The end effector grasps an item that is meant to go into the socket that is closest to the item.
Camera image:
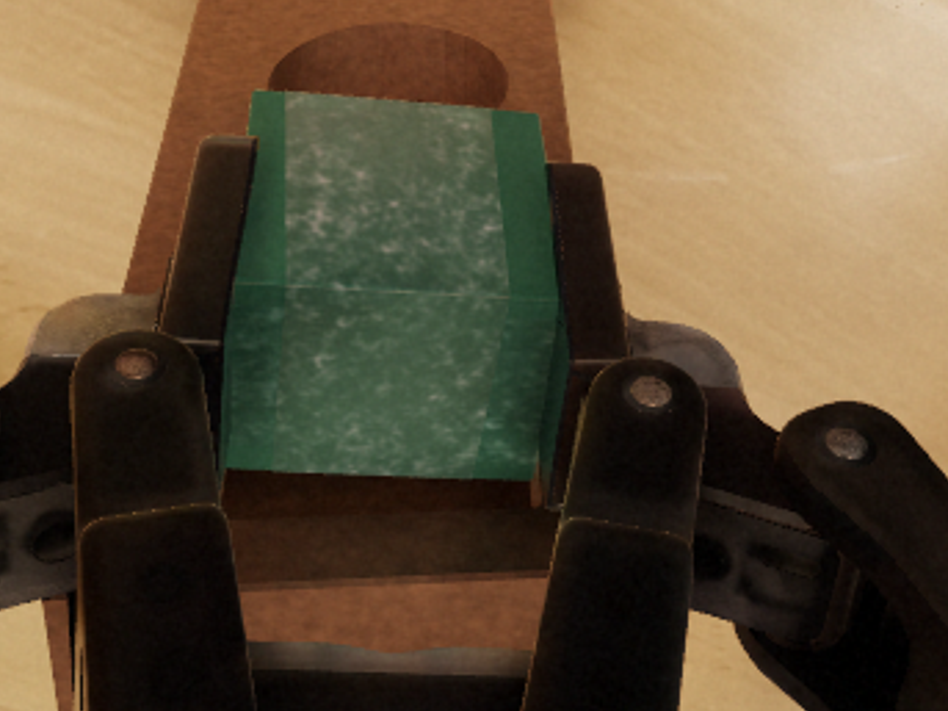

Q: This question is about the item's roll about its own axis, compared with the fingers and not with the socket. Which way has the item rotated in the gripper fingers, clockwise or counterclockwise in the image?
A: Counterclockwise
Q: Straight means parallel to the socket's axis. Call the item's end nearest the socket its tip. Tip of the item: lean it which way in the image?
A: Right
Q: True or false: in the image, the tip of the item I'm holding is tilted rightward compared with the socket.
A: False
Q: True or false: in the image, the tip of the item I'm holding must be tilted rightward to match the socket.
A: True
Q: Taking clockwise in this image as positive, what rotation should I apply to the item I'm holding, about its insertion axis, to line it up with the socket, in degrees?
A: +2°
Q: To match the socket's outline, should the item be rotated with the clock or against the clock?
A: with
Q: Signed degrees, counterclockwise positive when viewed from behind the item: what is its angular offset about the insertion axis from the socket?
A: +2
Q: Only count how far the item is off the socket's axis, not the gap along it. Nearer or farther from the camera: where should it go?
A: farther
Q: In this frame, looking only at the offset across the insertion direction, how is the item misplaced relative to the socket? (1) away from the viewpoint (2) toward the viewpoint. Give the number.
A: 2
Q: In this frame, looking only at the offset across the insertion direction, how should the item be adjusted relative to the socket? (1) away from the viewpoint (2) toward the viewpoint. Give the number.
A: 1
